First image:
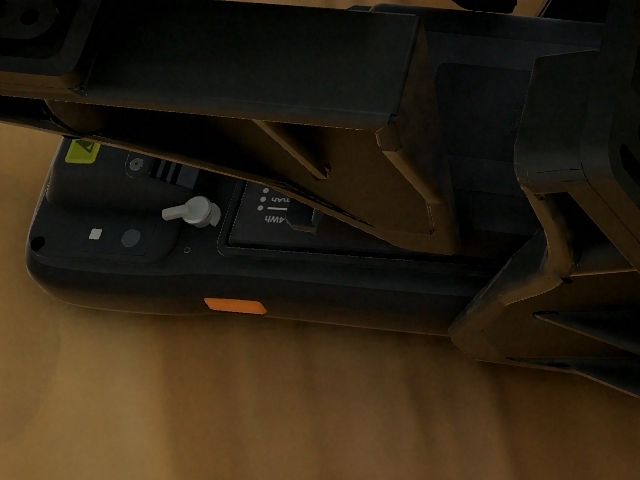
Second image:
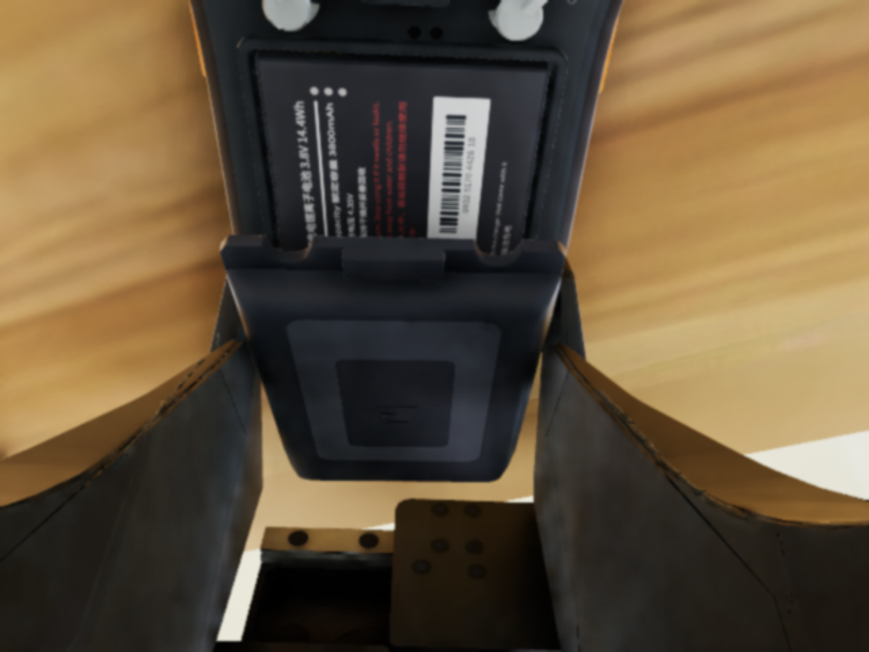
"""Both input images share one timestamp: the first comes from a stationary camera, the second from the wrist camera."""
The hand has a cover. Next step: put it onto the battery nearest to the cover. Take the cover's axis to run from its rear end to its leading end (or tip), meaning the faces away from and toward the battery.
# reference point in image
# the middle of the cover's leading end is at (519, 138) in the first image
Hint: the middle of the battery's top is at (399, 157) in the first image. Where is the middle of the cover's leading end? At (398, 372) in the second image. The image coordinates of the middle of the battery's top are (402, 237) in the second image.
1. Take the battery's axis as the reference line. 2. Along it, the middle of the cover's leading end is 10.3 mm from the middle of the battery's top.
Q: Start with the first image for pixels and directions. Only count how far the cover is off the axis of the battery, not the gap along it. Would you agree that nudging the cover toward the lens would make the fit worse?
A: Yes
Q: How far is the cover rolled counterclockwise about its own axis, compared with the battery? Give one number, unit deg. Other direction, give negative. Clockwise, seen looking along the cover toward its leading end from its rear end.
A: 1
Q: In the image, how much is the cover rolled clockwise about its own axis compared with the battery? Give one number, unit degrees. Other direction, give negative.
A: -1
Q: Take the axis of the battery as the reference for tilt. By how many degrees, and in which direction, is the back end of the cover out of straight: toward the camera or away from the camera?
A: 4°, toward the camera
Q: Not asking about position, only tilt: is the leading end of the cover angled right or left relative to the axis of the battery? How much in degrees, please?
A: left, 8 degrees
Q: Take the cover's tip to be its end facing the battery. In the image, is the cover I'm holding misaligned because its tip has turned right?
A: No
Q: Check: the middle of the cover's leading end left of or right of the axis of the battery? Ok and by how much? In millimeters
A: right, 26 mm
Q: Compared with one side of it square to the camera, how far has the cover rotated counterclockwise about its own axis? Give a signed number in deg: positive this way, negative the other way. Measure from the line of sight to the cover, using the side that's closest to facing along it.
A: -13
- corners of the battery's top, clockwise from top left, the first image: (283, 64), (578, 74), (535, 265), (224, 238)
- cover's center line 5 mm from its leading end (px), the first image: (518, 125)
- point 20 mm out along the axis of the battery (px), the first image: (376, 106)
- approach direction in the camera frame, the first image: [0.30, 0.51, 0.81]
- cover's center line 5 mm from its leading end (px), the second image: (397, 392)
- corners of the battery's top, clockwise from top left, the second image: (253, 58), (556, 72), (504, 360), (293, 353)
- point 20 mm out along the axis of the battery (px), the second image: (398, 308)
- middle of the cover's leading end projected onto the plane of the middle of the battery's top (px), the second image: (399, 338)
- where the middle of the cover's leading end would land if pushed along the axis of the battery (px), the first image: (528, 165)
